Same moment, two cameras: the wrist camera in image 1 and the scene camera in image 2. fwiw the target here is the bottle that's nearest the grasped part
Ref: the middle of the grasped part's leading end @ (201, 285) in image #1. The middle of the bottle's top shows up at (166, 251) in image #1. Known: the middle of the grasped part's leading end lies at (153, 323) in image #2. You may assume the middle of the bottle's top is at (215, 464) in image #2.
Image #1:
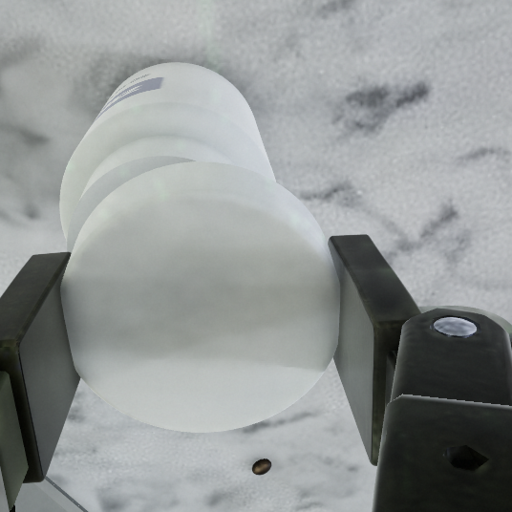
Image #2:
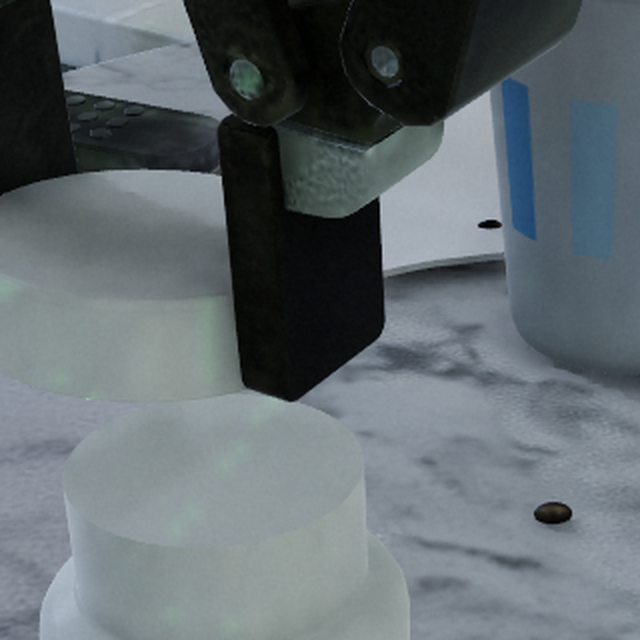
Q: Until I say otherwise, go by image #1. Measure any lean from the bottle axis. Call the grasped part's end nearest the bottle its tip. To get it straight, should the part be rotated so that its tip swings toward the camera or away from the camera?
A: Away from the camera
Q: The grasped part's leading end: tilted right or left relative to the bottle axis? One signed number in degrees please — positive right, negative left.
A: 0
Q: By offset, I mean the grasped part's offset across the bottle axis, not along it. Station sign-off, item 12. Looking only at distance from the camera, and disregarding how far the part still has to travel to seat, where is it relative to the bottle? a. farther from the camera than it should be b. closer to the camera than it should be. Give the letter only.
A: b
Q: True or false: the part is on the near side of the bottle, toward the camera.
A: True
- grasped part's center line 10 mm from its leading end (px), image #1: (201, 314)
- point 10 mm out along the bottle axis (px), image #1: (164, 271)
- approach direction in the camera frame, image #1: [-0.03, -0.42, 0.91]
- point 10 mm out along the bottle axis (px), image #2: (210, 401)
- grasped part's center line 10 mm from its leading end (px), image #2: (150, 254)
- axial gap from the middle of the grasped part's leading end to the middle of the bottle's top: 20.3 mm
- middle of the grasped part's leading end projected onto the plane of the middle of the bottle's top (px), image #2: (166, 453)
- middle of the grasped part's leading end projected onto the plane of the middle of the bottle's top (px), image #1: (201, 243)
